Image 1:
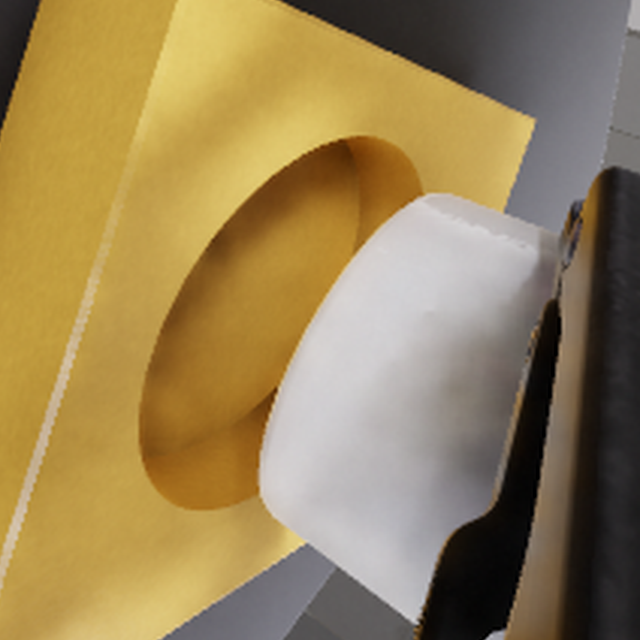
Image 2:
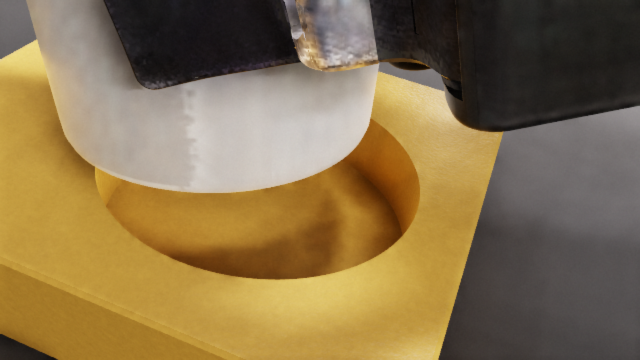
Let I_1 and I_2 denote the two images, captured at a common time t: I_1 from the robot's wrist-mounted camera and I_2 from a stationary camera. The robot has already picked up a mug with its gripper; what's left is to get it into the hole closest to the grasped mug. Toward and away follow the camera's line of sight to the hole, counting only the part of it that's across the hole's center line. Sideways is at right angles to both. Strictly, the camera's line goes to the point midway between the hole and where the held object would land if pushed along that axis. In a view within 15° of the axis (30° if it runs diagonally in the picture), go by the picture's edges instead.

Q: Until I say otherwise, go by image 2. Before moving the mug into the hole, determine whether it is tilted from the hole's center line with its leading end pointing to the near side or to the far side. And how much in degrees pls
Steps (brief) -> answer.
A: Leading end at (220, 115)
10 mm back along its center line: (218, 77)
If it were straight, that would be at (222, 79)
The difference has a component of 2.0 px to the far side
At about 2.2 px/mm, that's 2.0 / 2.2 = 0.9 mm
Its rear end leans asin(0.9 / 10) = 5° that way, so its leading end points to the near side
=> 5° to the near side

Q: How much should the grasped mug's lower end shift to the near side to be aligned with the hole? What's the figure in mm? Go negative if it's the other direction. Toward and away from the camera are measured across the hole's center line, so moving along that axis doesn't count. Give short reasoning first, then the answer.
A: Image 2: leading end at (220, 115), hole at (262, 163)
Image 1: leading end at (369, 344), hole at (313, 320)
Let g be the gap along the axis, d the offset away from image 2's camera, and s the offset to the right in image 2
s ≈ -10.8 mm
In image 2 it looks 10.4 mm out along the axis: 0.79 g + 0.61 d + 0.03 s = 10.4
In image 1 it looks -1.1 mm across the axis (down is positive): 0.69 d + 0.72 s = -1.1
Solving: g = 6.1 mm, d = 9.7 mm
=> 9.7

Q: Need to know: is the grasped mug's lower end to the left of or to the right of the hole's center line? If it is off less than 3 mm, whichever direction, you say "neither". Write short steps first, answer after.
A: Leading end at (220, 115), hole at (262, 163)
Gap along the axis ≈ 6.2 mm
Pushed straight in, it lands at (219, 136)
Its miss has a component of 44.7 px left
Scale that way ≈ 4.15 px/mm
Offset = 44.7 / 4.15 = 10.8 mm
=> Left

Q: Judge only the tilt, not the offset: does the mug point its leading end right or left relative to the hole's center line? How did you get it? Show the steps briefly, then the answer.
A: Leading end at (220, 115)
10 mm back along its center line: (218, 77)
If it were straight, that would be at (222, 79)
The difference has a component of 3.9 px left
At about 4.36 px/mm, that's 3.9 / 4.36 = 0.9 mm
Its rear end leans asin(0.9 / 10) = 5° that way, so its leading end points right
=> Right
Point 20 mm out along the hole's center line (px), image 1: (399, 366)
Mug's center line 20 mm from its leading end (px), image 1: (455, 390)
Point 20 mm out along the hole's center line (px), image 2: (269, 90)
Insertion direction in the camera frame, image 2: [-0.13, 0.77, 0.62]
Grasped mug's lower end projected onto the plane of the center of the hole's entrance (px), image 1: (346, 331)
